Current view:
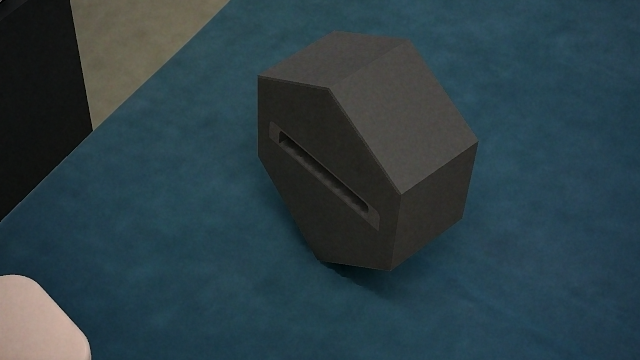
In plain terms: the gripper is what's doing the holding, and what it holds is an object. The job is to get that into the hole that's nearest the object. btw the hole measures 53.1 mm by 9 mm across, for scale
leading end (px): (62, 312)
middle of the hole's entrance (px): (322, 173)
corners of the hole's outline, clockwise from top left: (279, 128), (369, 205), (367, 220), (278, 143)
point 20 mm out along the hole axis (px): (284, 198)
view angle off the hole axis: 62.1°
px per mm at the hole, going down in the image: 2.5
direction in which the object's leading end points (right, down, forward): [0.73, -0.44, 0.51]
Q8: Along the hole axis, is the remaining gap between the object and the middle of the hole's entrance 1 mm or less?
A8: no
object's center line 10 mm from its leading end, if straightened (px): (36, 328)
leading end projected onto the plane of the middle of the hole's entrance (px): (323, 144)
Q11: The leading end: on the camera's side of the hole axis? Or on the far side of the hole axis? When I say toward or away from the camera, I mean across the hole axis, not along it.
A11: camera's side
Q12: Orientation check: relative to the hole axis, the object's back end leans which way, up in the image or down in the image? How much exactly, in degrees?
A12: 1.8° up
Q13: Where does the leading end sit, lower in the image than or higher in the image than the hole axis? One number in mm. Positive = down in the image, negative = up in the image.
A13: -9.3
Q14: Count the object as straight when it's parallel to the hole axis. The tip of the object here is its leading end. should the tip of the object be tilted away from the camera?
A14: no
